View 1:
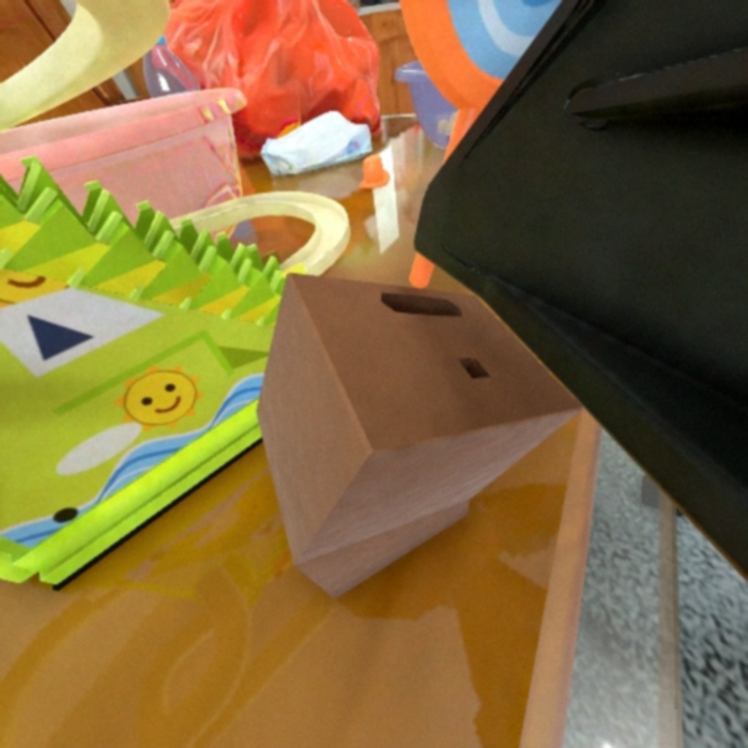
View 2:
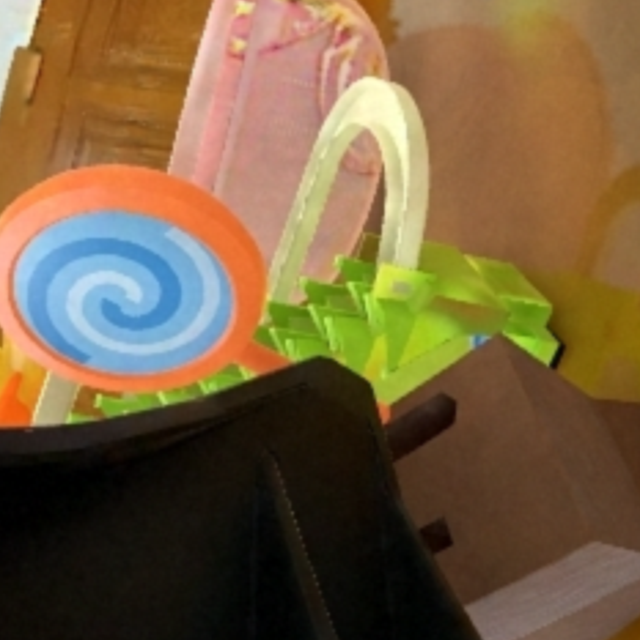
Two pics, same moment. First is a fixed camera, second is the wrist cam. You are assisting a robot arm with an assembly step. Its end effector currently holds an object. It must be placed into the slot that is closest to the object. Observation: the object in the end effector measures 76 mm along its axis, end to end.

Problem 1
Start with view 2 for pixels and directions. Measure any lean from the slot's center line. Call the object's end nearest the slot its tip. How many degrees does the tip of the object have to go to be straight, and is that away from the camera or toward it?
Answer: 10°, away from the camera
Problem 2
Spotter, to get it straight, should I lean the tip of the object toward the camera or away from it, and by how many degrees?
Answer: Away from the camera, 10°
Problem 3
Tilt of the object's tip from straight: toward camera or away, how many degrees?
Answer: Toward, 10°
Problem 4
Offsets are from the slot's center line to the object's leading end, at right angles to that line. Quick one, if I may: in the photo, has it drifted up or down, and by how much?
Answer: Up, 1.8 mm
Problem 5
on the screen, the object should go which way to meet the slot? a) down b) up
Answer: a
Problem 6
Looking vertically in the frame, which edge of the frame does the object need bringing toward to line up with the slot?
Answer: The bottom edge
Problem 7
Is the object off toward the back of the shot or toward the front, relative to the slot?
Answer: Toward the back
